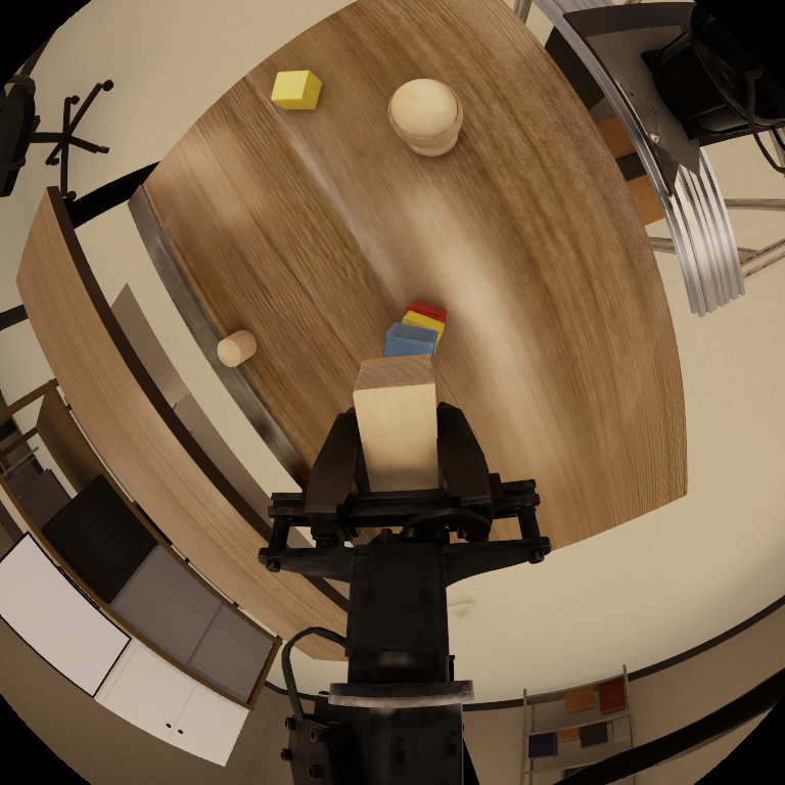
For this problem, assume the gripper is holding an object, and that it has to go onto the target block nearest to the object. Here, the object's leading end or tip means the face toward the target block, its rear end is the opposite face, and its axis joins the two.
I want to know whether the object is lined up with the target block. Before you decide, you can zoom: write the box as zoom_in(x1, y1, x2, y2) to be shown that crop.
zoom_in(300, 280, 600, 580)
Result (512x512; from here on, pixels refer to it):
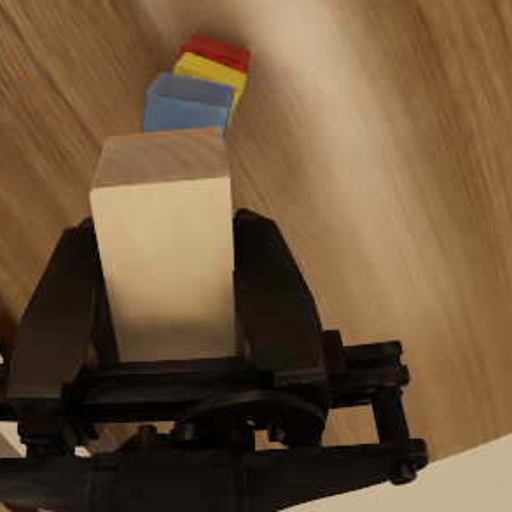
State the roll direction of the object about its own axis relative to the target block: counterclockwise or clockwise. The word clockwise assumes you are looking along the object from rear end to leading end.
Counterclockwise
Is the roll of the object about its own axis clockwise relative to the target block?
No
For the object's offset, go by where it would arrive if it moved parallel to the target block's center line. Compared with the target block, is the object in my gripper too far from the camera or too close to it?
It's too close to the camera.
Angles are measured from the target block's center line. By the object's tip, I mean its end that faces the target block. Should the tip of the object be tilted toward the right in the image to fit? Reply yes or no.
yes
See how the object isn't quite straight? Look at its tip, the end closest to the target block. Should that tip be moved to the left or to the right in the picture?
Right
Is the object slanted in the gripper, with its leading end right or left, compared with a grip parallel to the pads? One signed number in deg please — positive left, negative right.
0
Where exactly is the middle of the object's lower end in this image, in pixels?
(173, 235)
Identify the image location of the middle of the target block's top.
(175, 177)
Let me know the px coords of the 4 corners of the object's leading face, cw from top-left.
(103, 135), (221, 126), (231, 318), (133, 323)
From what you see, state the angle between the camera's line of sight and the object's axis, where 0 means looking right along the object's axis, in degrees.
31
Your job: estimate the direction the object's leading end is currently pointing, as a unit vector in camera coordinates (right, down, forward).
[0.05, -0.45, 0.89]
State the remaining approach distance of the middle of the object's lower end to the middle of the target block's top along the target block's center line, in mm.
57.5 mm
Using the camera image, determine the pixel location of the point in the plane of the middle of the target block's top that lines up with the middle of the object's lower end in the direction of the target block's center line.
(198, 155)
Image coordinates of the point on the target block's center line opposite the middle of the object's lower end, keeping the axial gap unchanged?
(143, 260)
